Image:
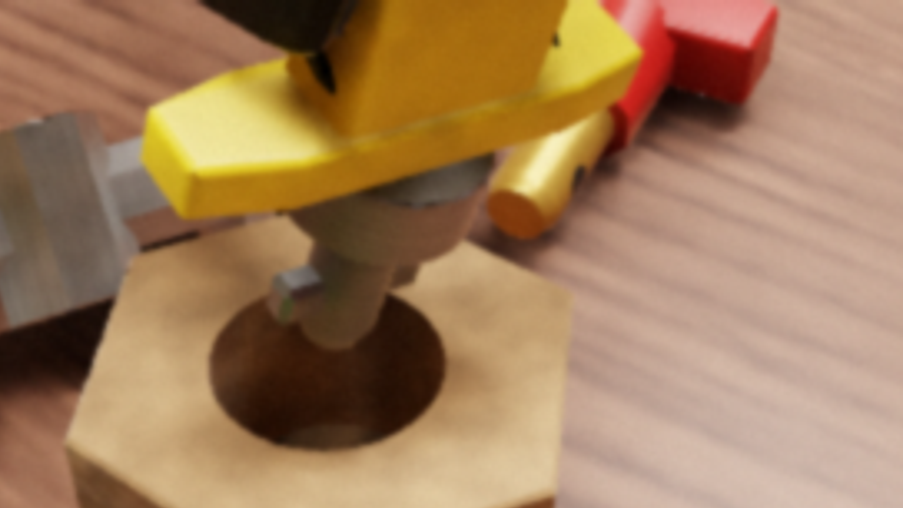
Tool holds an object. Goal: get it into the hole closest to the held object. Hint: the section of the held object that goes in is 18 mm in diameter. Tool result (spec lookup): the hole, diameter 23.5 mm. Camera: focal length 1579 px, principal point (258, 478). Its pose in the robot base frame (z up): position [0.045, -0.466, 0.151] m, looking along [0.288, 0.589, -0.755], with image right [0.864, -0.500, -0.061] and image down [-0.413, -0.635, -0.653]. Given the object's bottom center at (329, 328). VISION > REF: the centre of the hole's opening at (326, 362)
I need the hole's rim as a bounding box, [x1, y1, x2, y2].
[207, 282, 445, 450]
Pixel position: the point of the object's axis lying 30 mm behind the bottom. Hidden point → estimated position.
(407, 89)
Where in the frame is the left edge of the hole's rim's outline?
(207, 367)
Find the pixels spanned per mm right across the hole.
10.2
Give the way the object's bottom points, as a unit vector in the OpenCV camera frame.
[-0.18, 0.58, 0.79]
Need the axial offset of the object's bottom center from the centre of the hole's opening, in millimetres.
3.2 mm
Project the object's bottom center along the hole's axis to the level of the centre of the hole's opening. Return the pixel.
(330, 351)
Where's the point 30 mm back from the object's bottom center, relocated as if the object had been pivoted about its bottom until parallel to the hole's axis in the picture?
(320, 67)
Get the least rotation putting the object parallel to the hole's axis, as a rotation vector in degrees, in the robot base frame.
[-11, -10, 0]
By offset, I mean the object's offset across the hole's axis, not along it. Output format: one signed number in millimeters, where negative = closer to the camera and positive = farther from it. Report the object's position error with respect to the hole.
1.5
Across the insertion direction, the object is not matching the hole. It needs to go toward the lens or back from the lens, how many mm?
Toward the lens, 1.5 mm.
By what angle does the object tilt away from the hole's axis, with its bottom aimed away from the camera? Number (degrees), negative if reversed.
5
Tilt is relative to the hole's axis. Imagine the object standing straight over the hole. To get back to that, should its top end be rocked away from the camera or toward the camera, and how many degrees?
Away from the camera, 5 degrees.
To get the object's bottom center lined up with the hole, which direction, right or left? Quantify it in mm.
left, 0.5 mm
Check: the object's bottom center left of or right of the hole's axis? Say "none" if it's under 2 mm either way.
none
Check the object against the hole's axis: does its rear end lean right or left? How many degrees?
right, 14 deg
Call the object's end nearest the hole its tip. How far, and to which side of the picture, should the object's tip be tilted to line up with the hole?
14° to the right
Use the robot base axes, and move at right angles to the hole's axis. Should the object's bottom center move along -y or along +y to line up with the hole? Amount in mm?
-y, 1.0 mm
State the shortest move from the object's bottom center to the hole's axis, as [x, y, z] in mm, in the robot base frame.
[-1.1, -1.0, 0.0]
